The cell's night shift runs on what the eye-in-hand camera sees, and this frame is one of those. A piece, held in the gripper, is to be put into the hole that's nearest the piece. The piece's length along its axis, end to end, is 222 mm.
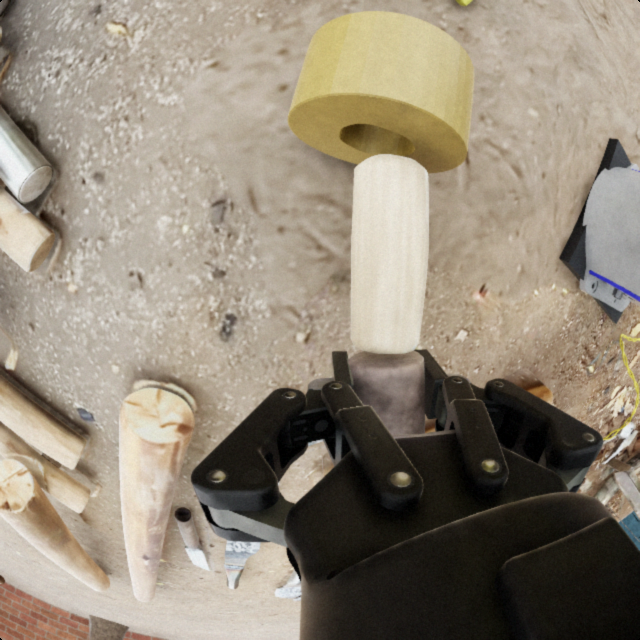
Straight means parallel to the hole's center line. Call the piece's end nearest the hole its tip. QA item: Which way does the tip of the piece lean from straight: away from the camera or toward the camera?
The tip leans 3° away from the camera.
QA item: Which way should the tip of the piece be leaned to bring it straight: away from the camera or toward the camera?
The tip should be leaned 3° toward the camera.
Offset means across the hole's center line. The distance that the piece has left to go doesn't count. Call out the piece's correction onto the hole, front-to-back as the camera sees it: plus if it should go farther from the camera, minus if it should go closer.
+4.6 mm
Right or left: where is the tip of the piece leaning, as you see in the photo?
left
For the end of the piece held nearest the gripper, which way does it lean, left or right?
right
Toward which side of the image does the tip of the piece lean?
Left
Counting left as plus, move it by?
8.4 mm
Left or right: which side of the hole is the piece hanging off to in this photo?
right
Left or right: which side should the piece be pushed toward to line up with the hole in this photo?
left
